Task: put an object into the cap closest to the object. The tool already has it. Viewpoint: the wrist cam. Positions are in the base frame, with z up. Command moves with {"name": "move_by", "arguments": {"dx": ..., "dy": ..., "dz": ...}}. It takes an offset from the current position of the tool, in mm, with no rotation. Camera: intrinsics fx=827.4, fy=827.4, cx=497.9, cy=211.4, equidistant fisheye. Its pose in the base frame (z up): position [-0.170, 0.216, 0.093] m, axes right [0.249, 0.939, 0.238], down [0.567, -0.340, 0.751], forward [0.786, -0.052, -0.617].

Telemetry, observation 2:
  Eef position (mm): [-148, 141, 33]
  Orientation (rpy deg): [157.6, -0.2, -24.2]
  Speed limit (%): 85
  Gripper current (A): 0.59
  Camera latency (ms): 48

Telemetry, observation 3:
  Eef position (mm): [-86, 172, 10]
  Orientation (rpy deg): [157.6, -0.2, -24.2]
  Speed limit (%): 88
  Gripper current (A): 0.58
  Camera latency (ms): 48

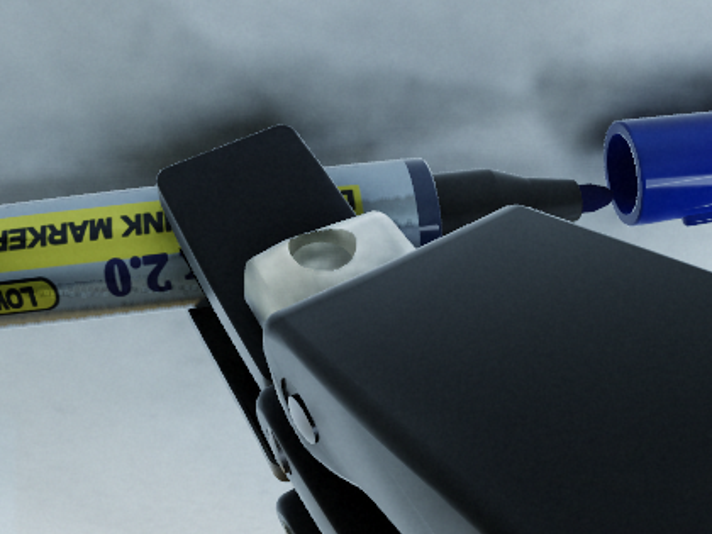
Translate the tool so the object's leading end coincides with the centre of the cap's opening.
{"name": "move_by", "arguments": {"dx": 0, "dy": 3, "dz": -4}}
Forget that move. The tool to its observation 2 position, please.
{"name": "move_by", "arguments": {"dx": -62, "dy": -31, "dz": 23}}
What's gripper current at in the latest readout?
0.58 A
